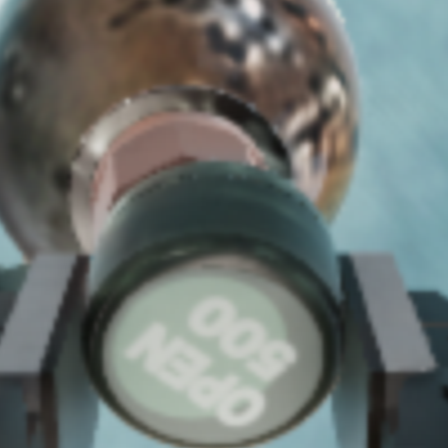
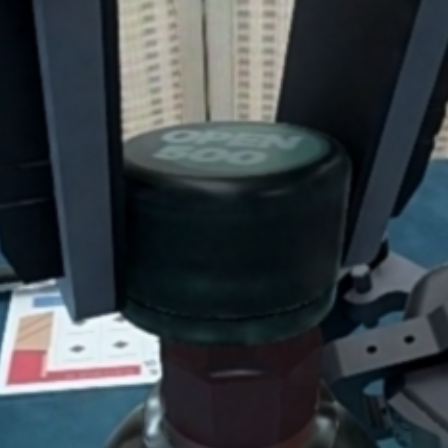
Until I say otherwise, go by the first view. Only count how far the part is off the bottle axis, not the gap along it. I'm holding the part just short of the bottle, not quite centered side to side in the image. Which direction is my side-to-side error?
Rightward.
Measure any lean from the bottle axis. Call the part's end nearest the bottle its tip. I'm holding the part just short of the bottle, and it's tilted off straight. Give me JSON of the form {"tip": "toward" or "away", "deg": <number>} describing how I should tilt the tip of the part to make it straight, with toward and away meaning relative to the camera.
{"tip": "away", "deg": 7}
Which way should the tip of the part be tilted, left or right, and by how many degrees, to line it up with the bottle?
Left, 8 degrees
